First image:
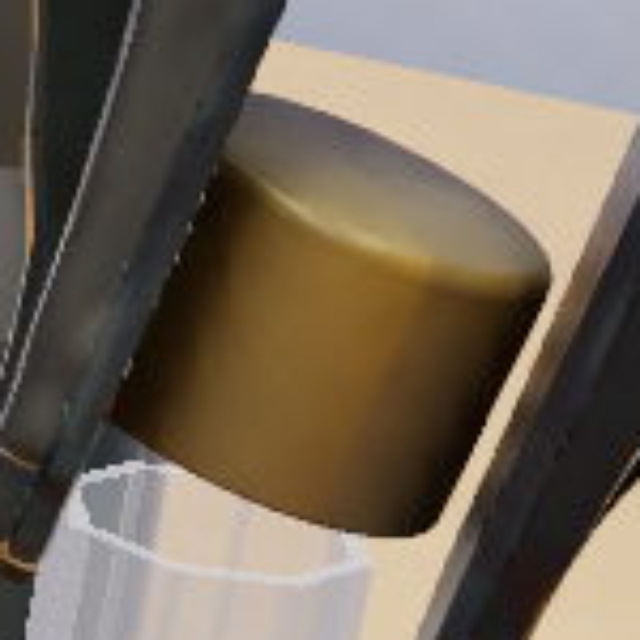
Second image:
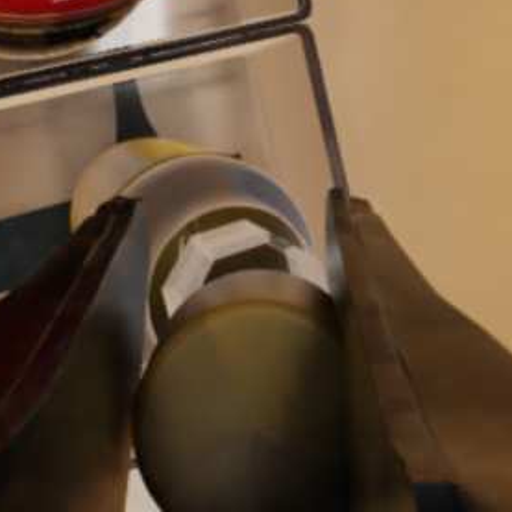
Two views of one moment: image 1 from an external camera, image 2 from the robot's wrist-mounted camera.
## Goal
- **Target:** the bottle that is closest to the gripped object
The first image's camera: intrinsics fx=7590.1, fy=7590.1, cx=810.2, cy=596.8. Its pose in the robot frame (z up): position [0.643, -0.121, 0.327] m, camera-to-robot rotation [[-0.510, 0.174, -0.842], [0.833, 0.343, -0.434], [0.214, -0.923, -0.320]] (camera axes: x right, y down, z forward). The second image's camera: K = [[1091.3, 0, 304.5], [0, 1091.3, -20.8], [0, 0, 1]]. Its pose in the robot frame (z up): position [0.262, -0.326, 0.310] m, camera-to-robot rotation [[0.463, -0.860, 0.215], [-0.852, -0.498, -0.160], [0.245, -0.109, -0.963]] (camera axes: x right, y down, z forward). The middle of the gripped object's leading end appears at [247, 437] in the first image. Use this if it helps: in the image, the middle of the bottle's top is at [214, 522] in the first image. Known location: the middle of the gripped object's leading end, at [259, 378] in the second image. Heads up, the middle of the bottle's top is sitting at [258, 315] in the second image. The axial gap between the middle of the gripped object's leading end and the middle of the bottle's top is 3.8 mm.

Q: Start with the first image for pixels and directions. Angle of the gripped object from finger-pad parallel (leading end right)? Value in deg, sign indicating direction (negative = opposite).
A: 1
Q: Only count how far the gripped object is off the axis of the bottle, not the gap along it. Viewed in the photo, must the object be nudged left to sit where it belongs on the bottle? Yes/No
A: Yes
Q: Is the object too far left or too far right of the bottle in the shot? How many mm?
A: Right, 1 mm
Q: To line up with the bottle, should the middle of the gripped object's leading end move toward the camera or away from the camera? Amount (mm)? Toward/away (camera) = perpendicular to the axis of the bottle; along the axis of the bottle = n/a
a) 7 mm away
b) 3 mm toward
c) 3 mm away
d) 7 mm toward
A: d
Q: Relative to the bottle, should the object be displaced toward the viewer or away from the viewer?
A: Toward the viewer
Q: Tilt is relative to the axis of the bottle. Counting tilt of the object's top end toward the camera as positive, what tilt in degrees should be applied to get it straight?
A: 2°
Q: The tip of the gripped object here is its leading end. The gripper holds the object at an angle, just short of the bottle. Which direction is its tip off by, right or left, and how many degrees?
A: Left, 13 degrees
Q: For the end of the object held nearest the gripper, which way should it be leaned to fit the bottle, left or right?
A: left
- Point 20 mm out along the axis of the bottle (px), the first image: [273, 229]
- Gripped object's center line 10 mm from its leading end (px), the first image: [311, 302]
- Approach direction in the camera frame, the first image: [-0.21, 0.92, 0.32]
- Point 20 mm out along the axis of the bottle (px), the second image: [295, 348]
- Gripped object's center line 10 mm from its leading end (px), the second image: [257, 403]
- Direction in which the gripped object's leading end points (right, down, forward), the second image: [-0.02, 0.07, 1.00]
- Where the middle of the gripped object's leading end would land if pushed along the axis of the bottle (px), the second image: [253, 371]
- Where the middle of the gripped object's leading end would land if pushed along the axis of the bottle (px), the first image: [236, 491]
